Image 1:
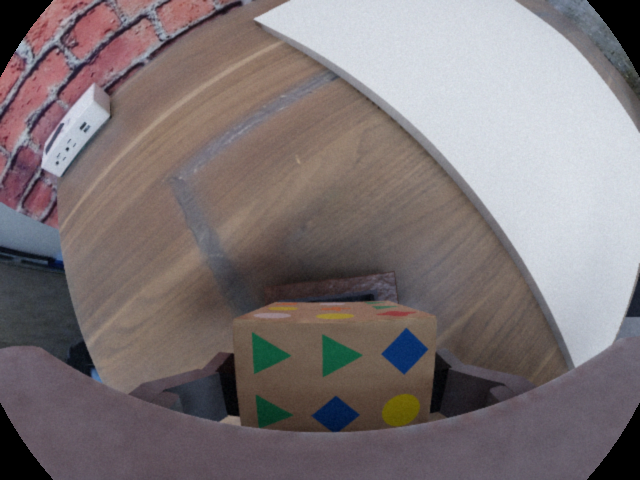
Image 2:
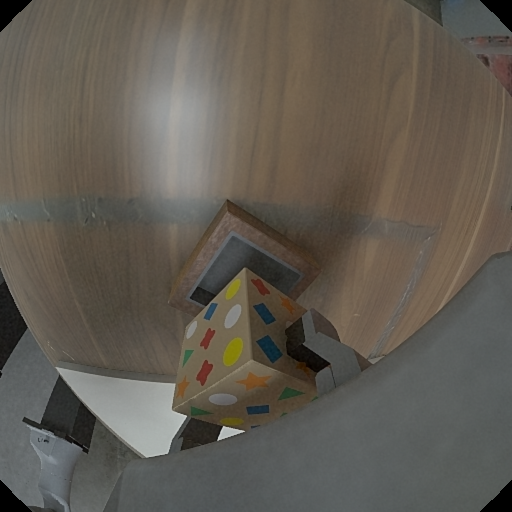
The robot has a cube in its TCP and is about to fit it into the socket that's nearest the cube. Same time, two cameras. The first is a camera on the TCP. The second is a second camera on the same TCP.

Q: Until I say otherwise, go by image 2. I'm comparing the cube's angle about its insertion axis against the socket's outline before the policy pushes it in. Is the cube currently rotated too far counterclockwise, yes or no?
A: No.

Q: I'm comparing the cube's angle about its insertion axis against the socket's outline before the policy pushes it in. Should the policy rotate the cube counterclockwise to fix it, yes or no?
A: Yes.

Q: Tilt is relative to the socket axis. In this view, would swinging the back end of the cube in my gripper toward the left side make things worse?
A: Yes

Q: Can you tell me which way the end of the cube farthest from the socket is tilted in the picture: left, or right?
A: Left

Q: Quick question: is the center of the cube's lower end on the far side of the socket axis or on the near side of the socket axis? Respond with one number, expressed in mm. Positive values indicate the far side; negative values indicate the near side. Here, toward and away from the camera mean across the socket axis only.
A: 1

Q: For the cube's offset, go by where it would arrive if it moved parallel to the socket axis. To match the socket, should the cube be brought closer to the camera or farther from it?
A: Closer
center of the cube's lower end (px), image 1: (332, 357)
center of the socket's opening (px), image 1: (332, 344)
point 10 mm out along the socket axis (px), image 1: (332, 348)
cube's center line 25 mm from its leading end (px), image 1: (333, 377)
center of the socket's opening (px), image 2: (244, 287)
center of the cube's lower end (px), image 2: (250, 322)
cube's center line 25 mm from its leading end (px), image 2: (253, 357)
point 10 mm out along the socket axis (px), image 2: (246, 296)
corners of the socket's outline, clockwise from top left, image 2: (232, 235), (301, 275), (254, 326), (189, 298)
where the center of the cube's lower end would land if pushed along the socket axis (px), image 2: (245, 288)
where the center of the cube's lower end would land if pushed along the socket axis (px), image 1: (333, 343)
